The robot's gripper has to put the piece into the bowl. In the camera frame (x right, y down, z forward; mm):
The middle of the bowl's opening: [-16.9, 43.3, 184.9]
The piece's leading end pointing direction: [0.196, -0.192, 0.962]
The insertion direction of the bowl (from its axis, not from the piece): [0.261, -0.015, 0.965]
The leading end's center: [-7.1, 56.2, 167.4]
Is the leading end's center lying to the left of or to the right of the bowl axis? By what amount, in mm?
right, 14.1 mm
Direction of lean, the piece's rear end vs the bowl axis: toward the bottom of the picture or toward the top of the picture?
down
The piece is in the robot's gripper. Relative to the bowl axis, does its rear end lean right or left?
right
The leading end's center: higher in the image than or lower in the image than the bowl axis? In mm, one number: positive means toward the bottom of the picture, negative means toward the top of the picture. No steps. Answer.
12.6
